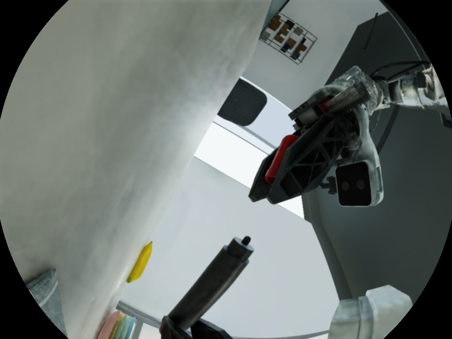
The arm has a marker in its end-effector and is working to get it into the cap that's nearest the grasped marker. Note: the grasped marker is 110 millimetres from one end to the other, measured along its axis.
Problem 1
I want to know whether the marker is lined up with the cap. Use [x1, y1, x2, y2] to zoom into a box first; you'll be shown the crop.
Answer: [120, 110, 330, 320]
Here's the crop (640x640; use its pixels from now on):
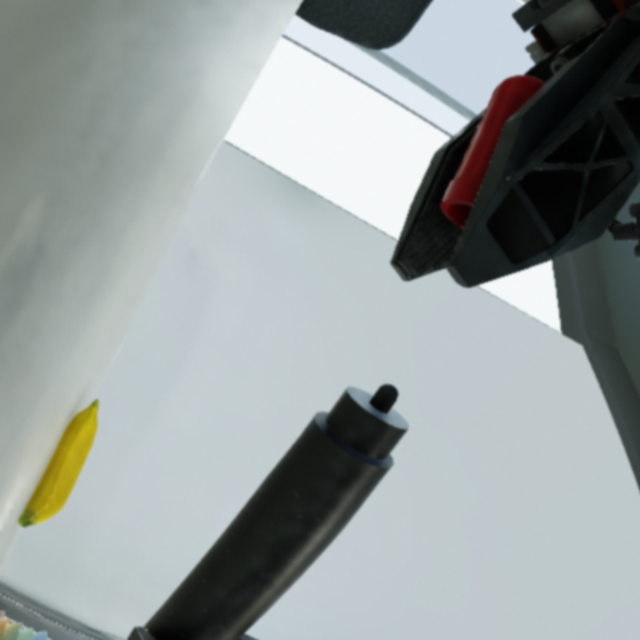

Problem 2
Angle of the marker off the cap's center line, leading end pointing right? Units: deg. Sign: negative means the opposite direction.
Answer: 7

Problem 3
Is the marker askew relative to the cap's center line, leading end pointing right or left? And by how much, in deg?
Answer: right, 7°

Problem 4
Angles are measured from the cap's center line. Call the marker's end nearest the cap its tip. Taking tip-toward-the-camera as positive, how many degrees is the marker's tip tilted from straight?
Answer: 7 degrees

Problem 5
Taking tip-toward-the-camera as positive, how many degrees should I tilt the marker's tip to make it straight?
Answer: -7 degrees

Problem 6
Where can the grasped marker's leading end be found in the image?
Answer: (393, 385)

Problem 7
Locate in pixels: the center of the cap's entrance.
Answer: (481, 223)

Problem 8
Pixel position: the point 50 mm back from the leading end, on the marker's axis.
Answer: (254, 562)

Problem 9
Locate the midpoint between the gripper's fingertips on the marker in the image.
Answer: (171, 636)

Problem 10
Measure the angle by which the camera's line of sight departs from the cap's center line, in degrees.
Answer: 72°

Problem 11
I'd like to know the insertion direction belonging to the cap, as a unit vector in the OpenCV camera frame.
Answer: [0.46, -0.85, 0.25]

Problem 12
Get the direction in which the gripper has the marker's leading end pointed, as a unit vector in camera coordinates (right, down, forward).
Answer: [0.54, -0.83, 0.10]

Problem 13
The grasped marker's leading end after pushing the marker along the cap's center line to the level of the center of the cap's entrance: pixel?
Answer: (473, 217)
